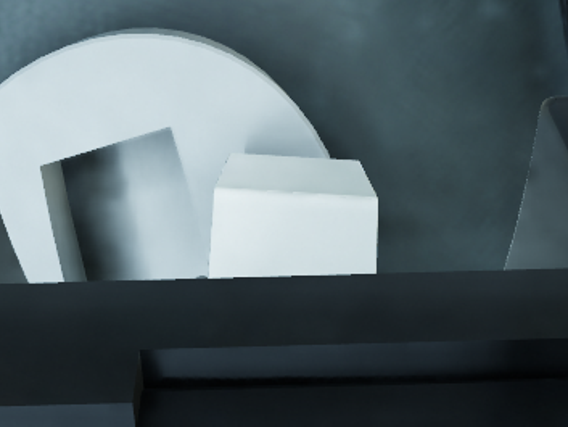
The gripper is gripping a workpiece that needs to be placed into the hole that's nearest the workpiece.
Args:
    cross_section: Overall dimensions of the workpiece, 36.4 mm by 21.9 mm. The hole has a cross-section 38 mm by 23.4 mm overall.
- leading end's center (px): [288, 275]
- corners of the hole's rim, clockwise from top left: [37, 166], [172, 125], [231, 356], [92, 403]
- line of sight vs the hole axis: 14°
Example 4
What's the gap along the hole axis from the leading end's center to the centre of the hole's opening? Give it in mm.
Unclear when looking along the axis: about 0 to 11 mm. A side view would settle it.
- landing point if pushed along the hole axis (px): [284, 263]
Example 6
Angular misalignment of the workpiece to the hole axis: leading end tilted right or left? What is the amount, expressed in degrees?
right, 5°
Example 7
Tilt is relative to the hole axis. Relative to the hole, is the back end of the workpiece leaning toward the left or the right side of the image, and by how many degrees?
Toward the left side, 5 degrees
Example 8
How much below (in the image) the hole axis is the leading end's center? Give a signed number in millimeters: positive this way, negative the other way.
0.9
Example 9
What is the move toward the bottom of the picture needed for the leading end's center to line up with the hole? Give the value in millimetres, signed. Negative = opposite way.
-0.9
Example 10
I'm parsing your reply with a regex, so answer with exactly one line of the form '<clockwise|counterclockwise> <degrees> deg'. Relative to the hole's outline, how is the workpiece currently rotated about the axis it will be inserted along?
clockwise 19 deg
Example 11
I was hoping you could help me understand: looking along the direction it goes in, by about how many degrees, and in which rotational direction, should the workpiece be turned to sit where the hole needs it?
19° counterclockwise
